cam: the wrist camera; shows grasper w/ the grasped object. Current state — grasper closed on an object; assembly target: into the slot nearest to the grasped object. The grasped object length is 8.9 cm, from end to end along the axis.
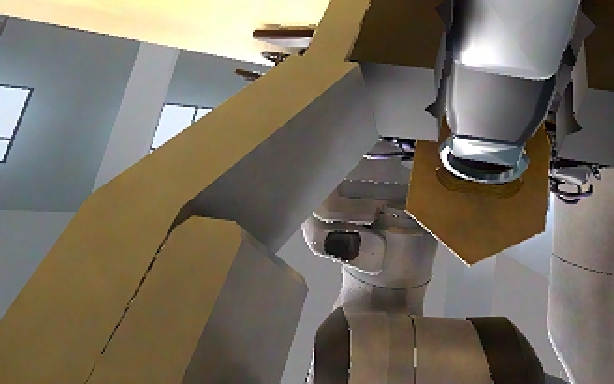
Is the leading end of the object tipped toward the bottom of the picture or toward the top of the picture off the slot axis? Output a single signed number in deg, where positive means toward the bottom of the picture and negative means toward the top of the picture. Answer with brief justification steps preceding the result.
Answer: Leading end at [479, 178]
50 mm back along its center line: [502, 61]
If it were straight, that would be at [476, 210]
The difference has a component of 148.9 px toward the top of the picture
At about 6.73 px/mm, that's 148.9 / 6.73 = 22.1 mm
Its tail end leans asin(22.1 / 50) = 26° that way, so its leading end points toward the bottom of the picture
Final answer: 26
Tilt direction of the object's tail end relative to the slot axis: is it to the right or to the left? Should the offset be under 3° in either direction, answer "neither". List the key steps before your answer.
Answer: Leading end at [479, 178]
50 mm back along its center line: [502, 61]
If it were straight, that would be at [476, 210]
The difference has a component of 28.3 px to the right
At about 6.48 px/mm, that's 28.3 / 6.48 = 4.4 mm
Its tail end leans asin(4.4 / 50) = 5° that way, so its leading end points to the left
Final answer: Right
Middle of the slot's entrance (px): [479, 177]
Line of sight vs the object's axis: 22°
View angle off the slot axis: 5°
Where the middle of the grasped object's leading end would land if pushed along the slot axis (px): [479, 177]
